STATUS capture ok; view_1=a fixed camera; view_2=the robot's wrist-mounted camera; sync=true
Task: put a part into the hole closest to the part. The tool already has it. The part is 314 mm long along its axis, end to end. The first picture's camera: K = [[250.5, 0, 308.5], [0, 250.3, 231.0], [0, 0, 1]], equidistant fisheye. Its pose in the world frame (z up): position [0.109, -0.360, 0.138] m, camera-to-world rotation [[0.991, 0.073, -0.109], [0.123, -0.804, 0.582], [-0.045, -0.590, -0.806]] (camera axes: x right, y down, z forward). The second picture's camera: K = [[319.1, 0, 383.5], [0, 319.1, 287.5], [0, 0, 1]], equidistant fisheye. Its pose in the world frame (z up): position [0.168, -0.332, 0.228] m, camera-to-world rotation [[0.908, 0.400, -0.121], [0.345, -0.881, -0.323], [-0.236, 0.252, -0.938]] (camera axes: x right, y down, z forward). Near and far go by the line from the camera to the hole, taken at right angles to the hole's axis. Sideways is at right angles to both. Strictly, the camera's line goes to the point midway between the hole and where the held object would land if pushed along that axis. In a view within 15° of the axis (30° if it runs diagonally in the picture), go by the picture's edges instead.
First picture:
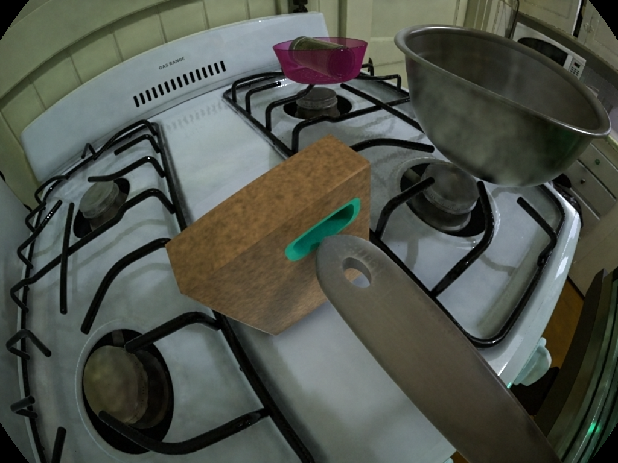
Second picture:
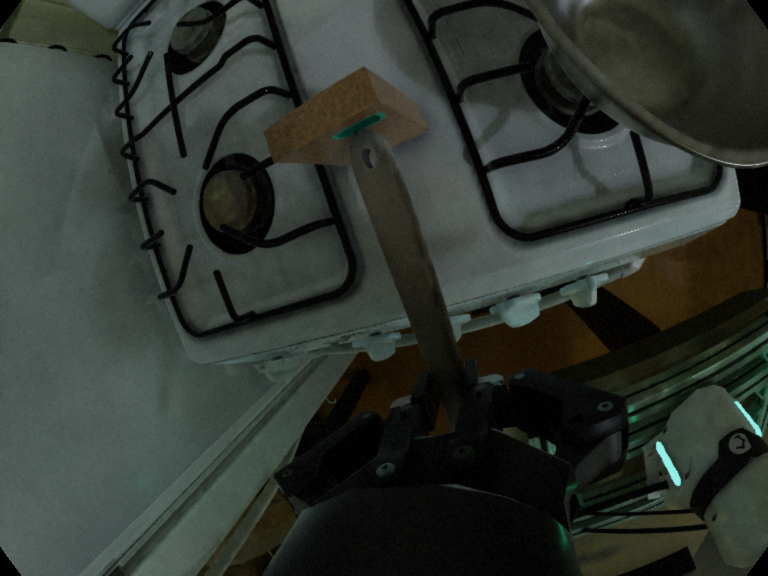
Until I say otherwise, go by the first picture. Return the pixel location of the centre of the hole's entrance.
(325, 230)

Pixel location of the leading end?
(326, 242)

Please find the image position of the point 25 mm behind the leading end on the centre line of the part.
(374, 297)

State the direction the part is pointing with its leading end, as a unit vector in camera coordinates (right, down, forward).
[-0.56, -0.64, 0.53]

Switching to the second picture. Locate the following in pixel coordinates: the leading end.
(361, 131)

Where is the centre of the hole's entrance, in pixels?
(358, 126)

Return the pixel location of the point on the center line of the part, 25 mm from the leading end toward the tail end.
(377, 173)

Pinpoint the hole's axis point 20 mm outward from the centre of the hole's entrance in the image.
(372, 161)

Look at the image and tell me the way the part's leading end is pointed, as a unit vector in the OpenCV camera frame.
[-0.33, -0.93, -0.14]

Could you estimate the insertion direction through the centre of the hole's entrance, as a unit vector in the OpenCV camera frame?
[-0.34, -0.93, -0.16]

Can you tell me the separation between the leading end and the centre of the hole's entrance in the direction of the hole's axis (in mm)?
1.3

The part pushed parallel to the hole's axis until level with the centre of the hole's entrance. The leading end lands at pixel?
(360, 129)

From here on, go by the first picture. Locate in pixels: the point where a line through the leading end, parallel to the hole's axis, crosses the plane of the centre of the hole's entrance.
(323, 240)

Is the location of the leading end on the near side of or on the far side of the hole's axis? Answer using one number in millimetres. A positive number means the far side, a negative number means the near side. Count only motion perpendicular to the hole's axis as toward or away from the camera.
+4.4

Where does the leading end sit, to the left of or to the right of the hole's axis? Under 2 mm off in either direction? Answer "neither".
Left

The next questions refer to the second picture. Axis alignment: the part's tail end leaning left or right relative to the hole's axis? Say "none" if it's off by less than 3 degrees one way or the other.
none

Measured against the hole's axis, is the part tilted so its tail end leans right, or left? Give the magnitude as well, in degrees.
0 degrees
